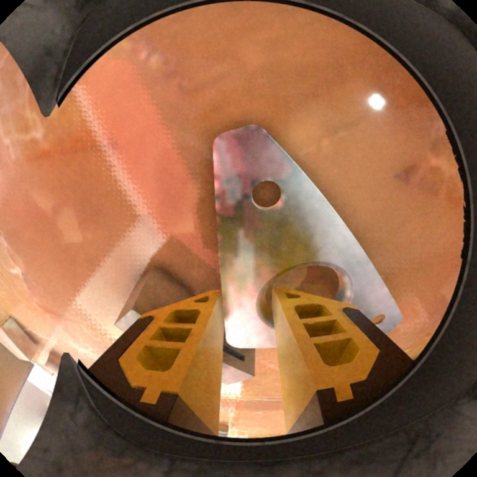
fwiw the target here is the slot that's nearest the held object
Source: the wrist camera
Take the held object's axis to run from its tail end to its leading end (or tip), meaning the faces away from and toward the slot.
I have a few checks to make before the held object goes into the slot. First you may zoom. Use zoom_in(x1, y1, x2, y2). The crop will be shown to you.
zoom_in(170, 197, 450, 477)
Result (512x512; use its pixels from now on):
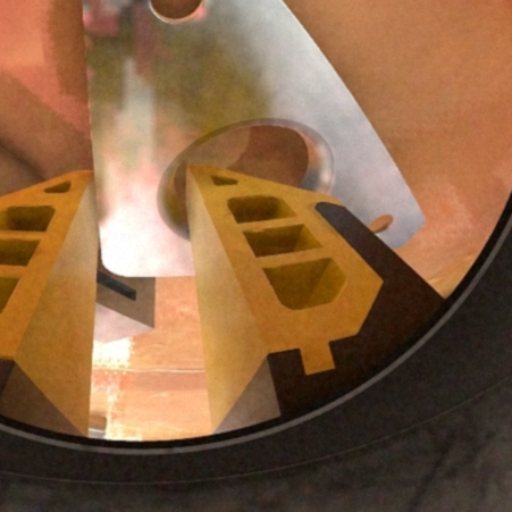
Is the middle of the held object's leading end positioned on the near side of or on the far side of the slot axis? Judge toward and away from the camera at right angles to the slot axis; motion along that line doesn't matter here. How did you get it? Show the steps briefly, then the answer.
Leading end at (112, 270), slot at (98, 276)
Gap along the axis ≈ 11.1 mm
Pushed straight in, it lands at (86, 280)
Its miss has a component of 11.9 px to the near side
Scale that way ≈ 2.14 px/mm
Offset = 11.9 / 2.14 = 5.6 mm
=> Near side
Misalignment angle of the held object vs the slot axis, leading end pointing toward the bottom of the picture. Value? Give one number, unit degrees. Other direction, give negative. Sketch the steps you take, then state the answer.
Leading end at (112, 270)
50 mm back along its center line: (256, 185)
If it were straight, that would be at (262, 196)
The difference has a component of 13.0 px toward the top of the picture
At about 4.11 px/mm, that's 13.0 / 4.11 = 3.2 mm
Its tail end leans asin(3.2 / 50) = 4° that way, so its leading end points toward the bottom of the picture
=> 4
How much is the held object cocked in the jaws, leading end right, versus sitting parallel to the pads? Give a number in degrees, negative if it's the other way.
-48
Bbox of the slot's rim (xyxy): [53, 245, 136, 301]
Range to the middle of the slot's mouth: 13.4 cm
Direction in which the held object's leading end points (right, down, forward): [-0.70, 0.61, 0.37]
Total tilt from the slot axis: 4°
